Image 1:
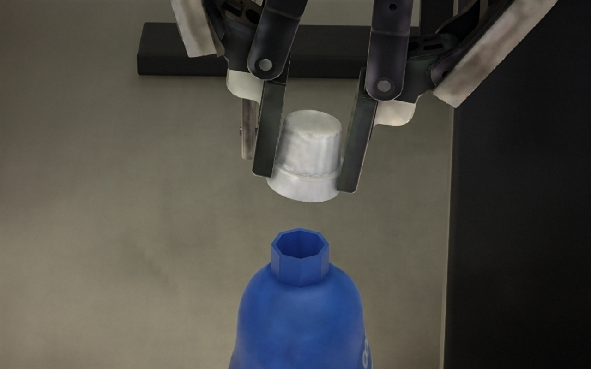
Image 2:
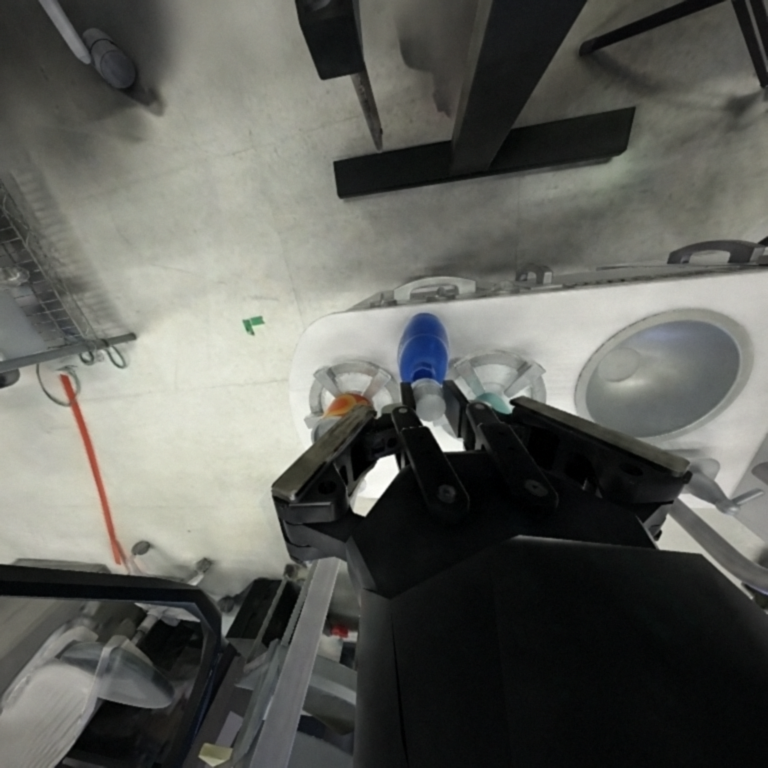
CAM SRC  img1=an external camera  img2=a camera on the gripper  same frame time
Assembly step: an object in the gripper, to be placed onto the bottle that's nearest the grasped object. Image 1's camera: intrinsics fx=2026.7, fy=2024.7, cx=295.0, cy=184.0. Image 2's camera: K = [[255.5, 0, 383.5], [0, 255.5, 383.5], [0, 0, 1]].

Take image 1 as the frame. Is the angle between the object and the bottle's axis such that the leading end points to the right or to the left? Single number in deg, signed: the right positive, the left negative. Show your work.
Leading end at (303, 184)
20 mm back along its center line: (312, 131)
If it were straight, that would be at (303, 133)
The difference has a component of 9.4 px to the right
At about 3.06 px/mm, that's 9.4 / 3.06 = 3.1 mm
Its tail end leans asin(3.1 / 20) = 9° that way, so its leading end points to the left
Answer: -9

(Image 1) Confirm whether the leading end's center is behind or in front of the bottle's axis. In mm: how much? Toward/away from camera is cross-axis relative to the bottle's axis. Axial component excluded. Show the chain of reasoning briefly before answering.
Image 1: leading end at (303, 184), bottle at (299, 244)
Image 2: leading end at (424, 394), bottle at (423, 378)
Let g be the gap along the axis, d the offset away from image 1's camera, and s the offset to the right in image 1
s ≈ 1.1 mm
In image 1 it looks 19.7 mm out along the axis: 0.82 g + 0.57 d = 19.7
In image 2 it looks 11.5 mm out along the axis: 0.39 g - 0.92 d - 0.06 s = 11.5
Solving: g = 25.3 mm, d = -1.8 mm
Answer: 1.8 mm in front

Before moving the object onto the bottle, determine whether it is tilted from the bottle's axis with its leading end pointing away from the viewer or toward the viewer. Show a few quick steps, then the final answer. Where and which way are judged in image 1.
If it were straight, the object would be seen about 57° from end-on
It's seen about 62° from end-on
Its tail end leans 62 - 57 = 5° away from the viewer, so its leading end points toward the viewer
Answer: toward
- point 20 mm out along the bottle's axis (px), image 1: (299, 194)
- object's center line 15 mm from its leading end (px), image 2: (428, 403)
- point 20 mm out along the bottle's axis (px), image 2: (423, 389)
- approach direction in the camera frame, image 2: [0.14, -0.41, 0.90]
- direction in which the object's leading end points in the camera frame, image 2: [-0.01, -0.32, 0.95]
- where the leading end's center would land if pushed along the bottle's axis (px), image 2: (424, 380)
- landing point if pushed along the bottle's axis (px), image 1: (302, 247)

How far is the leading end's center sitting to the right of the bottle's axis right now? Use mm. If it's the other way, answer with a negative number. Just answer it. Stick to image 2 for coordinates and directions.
1.2

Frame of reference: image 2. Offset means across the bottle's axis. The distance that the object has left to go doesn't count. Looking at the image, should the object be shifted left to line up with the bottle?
Yes
